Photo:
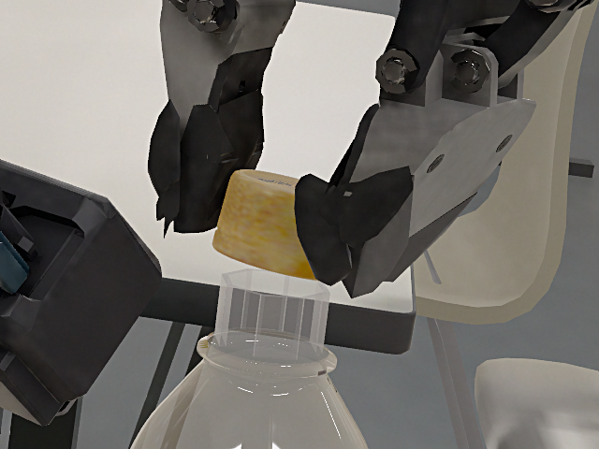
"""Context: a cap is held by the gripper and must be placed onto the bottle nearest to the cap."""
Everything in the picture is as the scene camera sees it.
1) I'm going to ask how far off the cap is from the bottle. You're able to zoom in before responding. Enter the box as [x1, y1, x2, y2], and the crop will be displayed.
[130, 150, 350, 370]
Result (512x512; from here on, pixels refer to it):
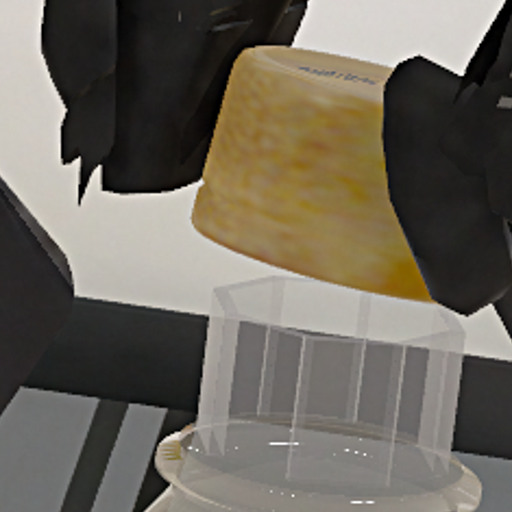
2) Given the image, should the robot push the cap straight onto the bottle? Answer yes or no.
No. Tilt the cap's top 7 degrees to the left and 6 degrees toward the viewer, pivoting on its lower end. Move the cap 5.1 mm toward the viewer. Then guide it straight on.
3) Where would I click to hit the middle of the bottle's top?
(337, 309)
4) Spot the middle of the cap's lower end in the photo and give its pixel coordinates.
(342, 261)
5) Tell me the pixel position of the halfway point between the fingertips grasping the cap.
(353, 261)
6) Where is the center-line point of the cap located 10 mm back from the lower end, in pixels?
(369, 158)
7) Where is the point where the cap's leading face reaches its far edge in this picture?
(343, 237)
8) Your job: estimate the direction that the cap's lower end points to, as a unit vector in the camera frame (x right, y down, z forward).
[-0.25, 0.96, 0.13]
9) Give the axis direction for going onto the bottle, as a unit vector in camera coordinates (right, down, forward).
[-0.13, 0.96, 0.23]
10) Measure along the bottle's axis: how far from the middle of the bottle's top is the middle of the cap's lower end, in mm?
3.2 mm
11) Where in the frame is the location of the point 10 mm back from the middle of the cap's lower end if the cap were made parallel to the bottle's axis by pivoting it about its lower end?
(355, 157)
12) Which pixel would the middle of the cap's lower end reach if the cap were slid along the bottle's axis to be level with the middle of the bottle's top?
(338, 295)
